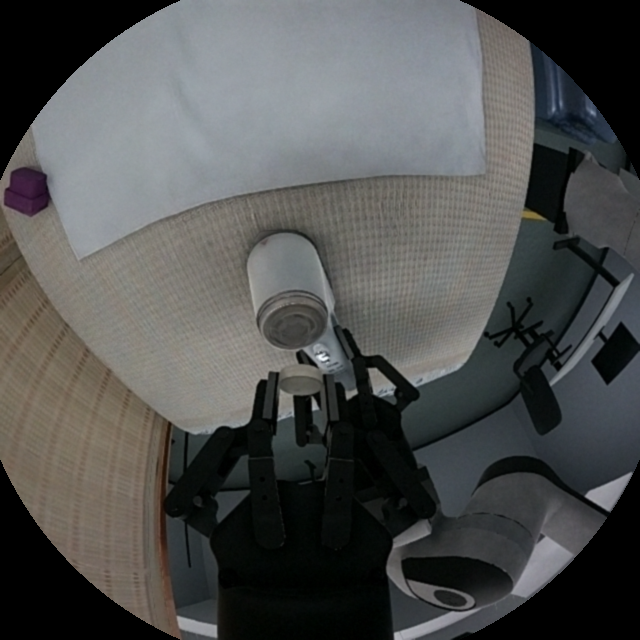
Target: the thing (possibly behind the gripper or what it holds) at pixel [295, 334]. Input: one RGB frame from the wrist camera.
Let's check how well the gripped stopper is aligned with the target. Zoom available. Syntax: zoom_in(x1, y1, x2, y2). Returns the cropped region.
zoom_in(230, 310, 340, 420)
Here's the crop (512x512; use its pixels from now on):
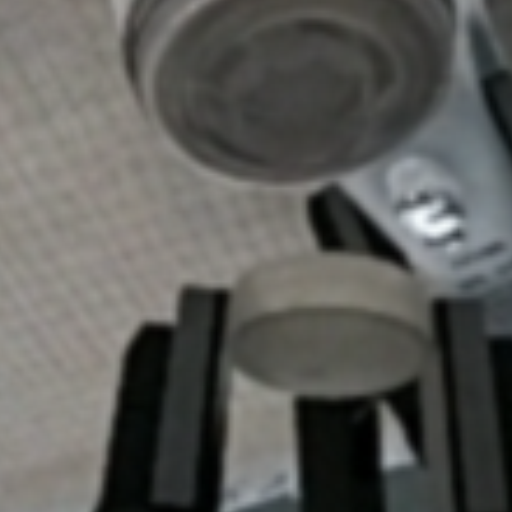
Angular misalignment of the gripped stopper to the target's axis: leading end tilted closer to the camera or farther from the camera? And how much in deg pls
4.6° closer
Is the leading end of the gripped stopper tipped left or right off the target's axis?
Right
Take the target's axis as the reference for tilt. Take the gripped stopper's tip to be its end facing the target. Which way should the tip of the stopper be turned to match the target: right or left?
Left
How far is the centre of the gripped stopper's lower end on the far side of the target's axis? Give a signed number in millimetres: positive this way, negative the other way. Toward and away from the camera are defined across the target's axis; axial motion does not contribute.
11.3
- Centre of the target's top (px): (304, 115)
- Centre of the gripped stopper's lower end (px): (329, 306)
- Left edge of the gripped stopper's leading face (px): (228, 308)
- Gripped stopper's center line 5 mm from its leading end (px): (329, 336)
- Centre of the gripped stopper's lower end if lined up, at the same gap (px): (330, 260)
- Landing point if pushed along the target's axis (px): (304, 164)
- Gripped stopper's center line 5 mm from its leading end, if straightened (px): (334, 334)
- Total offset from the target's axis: 11.4 mm
